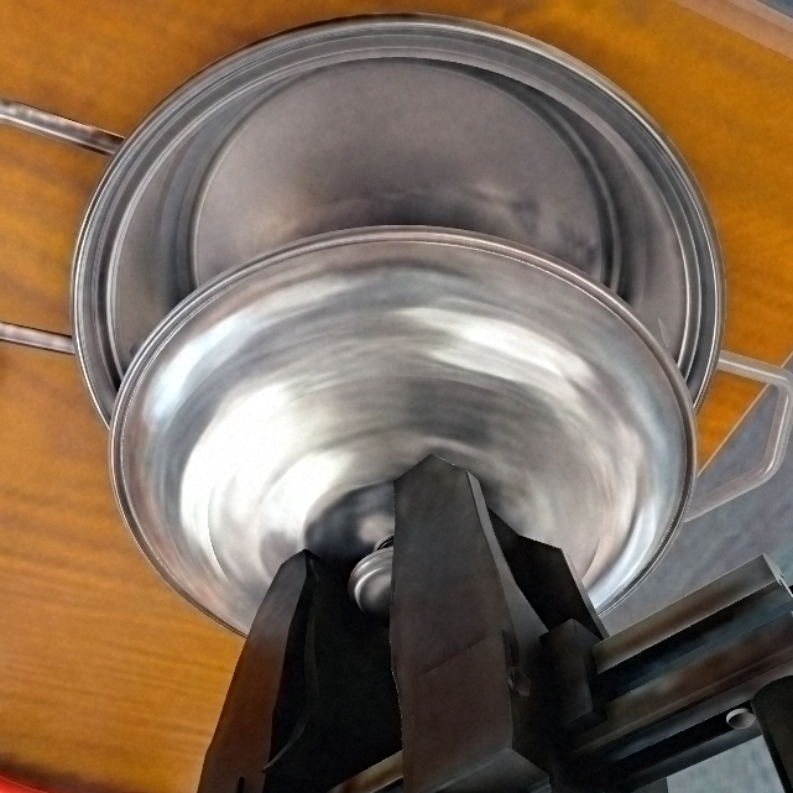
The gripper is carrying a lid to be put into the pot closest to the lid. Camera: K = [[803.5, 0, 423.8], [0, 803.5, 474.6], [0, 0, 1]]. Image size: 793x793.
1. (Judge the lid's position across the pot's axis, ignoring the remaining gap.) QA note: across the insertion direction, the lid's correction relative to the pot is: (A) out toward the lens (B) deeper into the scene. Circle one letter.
A
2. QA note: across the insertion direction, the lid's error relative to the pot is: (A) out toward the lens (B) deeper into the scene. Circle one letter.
B
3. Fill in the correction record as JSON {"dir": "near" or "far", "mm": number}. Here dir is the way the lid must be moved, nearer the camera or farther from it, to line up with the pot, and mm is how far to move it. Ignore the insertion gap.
{"dir": "near", "mm": 19.6}
